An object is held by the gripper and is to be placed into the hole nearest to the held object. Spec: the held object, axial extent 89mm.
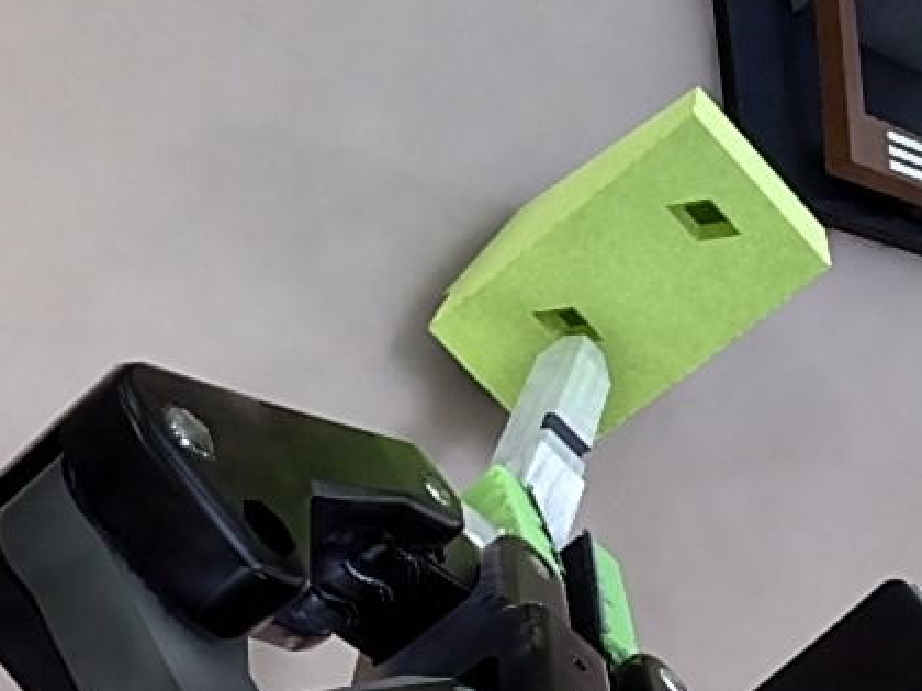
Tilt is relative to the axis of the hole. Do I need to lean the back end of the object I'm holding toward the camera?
Yes.

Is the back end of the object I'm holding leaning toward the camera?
No.

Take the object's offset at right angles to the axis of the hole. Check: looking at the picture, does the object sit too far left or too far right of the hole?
Too far right

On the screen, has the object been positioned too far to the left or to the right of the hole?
It has been positioned too far to the right.
